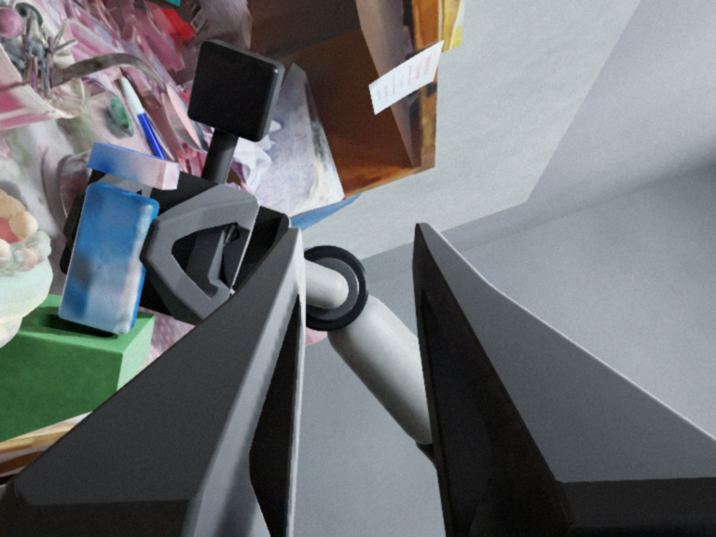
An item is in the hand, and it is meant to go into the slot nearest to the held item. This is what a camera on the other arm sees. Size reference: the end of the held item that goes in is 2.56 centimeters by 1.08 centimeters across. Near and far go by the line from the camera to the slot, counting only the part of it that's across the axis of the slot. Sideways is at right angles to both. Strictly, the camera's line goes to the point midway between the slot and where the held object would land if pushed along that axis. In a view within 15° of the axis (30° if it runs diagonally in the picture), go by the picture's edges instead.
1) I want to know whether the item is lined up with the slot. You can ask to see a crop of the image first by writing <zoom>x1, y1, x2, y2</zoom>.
<zoom>0, 70, 310, 380</zoom>
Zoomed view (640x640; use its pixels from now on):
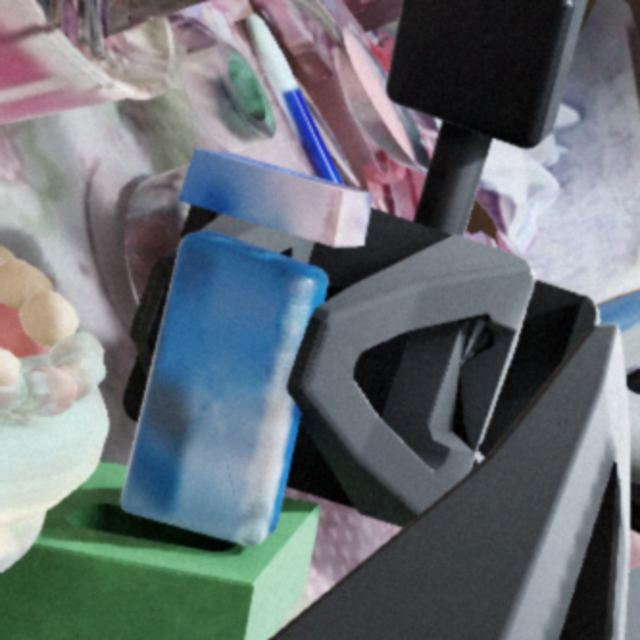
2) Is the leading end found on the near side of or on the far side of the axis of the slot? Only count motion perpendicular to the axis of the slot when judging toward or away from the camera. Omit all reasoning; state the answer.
near side
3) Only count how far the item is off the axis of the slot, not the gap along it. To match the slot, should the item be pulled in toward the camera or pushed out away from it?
Pushed out
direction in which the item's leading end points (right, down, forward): [-0.27, 0.94, 0.19]
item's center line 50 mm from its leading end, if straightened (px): x=243, y=251
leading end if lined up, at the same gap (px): x=159, y=516
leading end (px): x=197, y=526
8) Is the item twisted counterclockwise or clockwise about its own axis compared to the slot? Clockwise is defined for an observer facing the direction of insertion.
clockwise
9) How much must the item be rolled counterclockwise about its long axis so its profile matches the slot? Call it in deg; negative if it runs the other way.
8
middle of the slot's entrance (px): x=157, y=527
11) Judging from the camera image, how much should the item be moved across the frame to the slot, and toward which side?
6.2 mm toward the left
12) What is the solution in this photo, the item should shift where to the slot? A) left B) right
A
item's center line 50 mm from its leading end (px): x=249, y=253
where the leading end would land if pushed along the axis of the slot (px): x=195, y=537
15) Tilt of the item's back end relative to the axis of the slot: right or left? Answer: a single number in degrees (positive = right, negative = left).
1
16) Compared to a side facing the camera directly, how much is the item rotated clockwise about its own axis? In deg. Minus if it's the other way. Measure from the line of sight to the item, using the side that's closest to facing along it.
23
